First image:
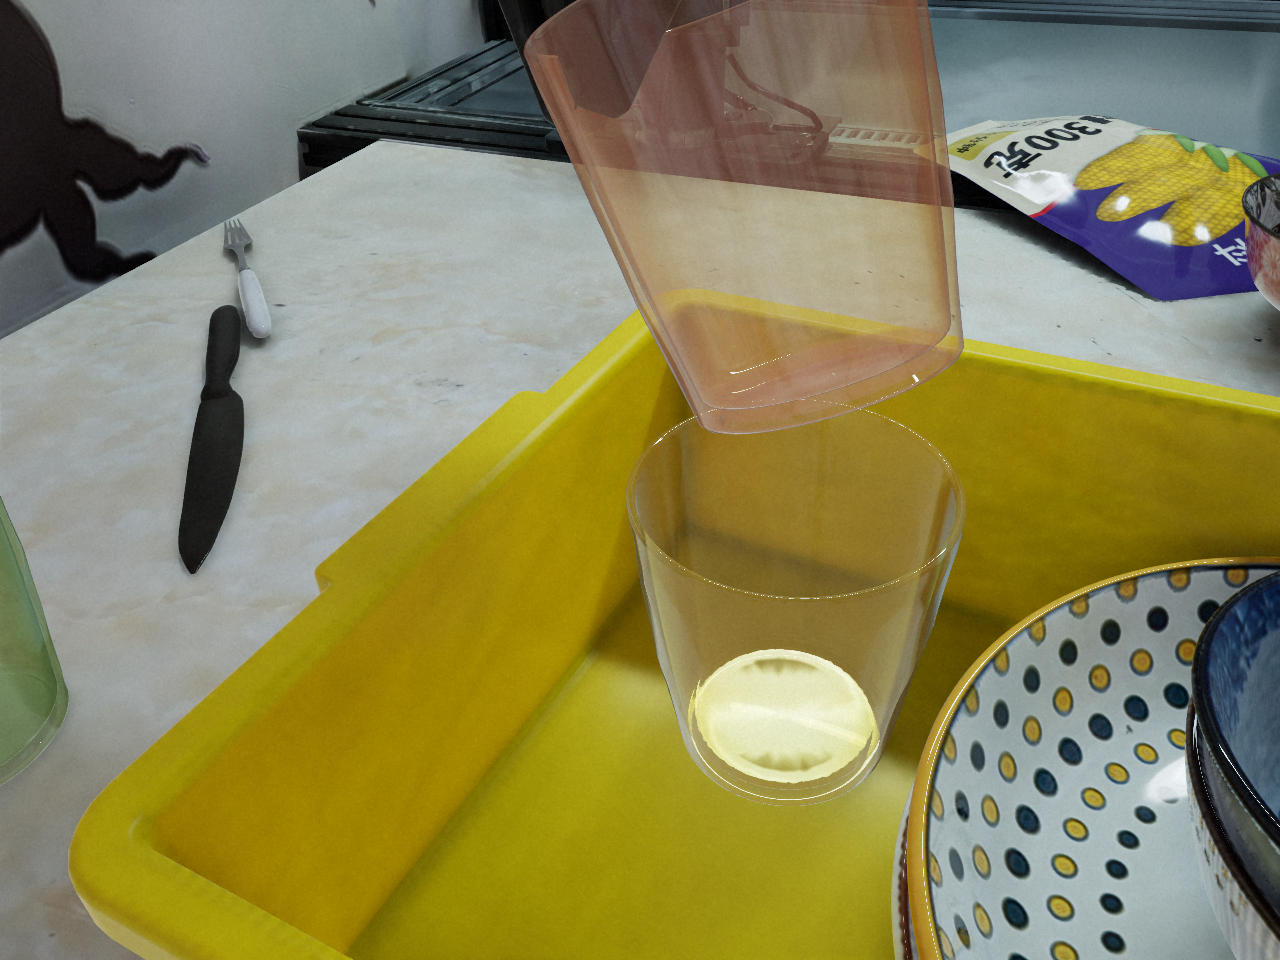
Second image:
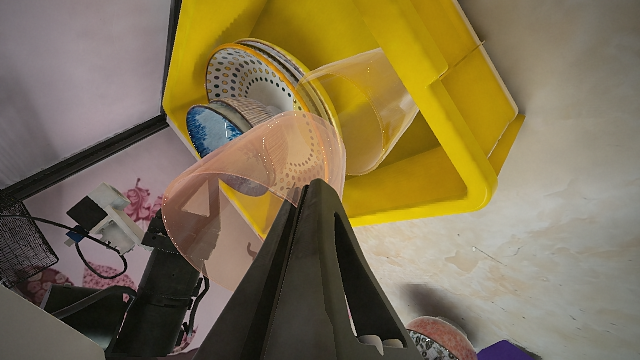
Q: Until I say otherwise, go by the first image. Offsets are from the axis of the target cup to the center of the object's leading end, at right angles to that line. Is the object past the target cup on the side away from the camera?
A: No
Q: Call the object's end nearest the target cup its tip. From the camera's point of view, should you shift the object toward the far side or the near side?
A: The far side
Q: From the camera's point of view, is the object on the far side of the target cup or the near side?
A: The near side
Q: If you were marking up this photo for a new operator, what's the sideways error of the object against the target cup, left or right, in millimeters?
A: Right, 7.3 mm
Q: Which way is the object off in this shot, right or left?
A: It's off to the right.
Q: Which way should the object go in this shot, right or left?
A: It should go left.
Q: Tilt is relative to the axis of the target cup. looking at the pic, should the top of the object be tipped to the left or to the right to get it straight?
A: right
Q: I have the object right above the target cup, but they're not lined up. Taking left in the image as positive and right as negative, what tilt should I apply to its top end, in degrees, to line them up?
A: -19°
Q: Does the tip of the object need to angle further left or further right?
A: Further left
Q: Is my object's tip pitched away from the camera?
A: No.
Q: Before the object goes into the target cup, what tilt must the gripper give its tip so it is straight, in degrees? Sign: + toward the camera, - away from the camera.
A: -19°
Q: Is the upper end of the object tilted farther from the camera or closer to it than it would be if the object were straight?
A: farther
